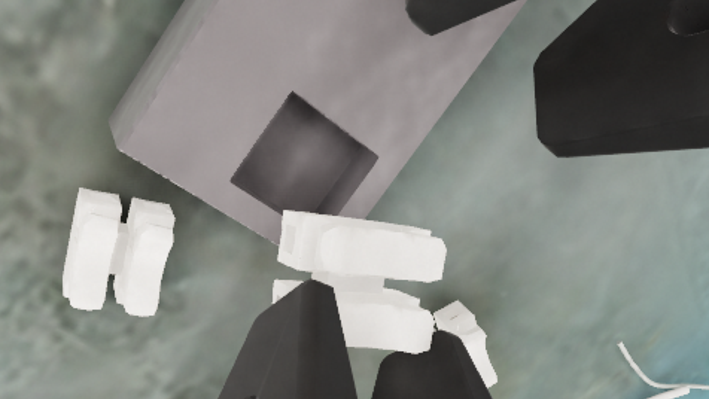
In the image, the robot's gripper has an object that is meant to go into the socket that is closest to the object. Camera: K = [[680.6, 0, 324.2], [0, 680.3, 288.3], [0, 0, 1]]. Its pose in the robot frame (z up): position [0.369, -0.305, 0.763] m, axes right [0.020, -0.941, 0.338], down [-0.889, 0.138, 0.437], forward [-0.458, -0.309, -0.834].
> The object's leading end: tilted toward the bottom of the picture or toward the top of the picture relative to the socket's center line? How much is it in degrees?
down, 15°
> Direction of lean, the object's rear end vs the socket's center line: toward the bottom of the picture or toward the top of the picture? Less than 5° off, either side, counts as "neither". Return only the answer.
up
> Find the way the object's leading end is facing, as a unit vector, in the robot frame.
[-0.25, 0.08, -0.96]
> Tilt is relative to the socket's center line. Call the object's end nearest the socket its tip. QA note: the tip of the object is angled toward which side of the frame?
Left
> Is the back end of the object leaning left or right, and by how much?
Right, 5°
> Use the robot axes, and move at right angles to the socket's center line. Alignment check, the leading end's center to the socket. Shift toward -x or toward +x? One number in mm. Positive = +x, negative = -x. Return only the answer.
7.5
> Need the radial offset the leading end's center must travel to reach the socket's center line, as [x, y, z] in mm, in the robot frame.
[7.5, -4.4, 0.0]
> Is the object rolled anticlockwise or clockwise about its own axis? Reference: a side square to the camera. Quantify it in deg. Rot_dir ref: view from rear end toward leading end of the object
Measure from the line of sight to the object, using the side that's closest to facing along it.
anticlockwise, 15°
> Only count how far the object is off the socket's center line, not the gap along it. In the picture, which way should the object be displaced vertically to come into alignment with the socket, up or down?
Up
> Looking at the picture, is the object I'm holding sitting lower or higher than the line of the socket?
lower
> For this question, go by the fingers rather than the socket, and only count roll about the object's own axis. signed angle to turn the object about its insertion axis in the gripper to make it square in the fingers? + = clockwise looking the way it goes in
+15°
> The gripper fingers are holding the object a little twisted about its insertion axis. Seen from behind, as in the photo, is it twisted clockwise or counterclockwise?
Counterclockwise
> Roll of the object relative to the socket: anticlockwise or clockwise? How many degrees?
anticlockwise, 24°
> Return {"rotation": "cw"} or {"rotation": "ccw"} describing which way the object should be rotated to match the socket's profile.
{"rotation": "cw"}
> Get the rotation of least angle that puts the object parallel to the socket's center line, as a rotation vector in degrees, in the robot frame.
[-5, -15, 0]
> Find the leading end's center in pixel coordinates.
(336, 275)
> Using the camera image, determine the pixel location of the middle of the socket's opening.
(306, 168)
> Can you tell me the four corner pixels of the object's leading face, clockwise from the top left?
(282, 209), (402, 224), (384, 335), (266, 329)
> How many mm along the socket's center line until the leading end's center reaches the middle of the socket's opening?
27.1 mm
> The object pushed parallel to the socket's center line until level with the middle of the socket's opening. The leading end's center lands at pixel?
(283, 211)
